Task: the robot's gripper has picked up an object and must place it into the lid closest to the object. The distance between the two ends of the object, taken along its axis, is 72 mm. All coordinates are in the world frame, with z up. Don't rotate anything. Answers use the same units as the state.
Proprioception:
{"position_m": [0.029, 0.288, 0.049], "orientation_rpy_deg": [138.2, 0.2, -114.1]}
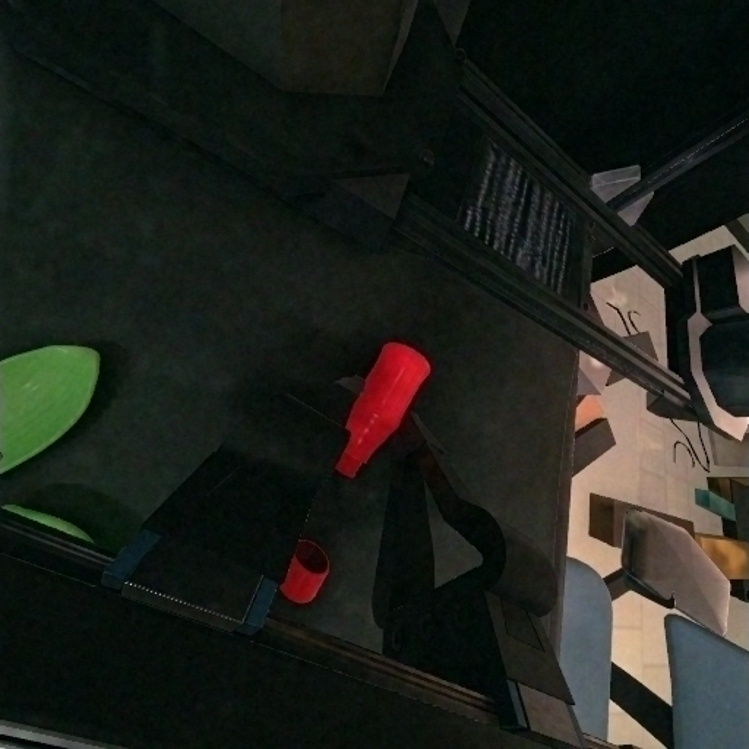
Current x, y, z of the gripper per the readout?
[0.029, 0.288, 0.049]

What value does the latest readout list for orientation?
[138.2, 0.2, -114.1]
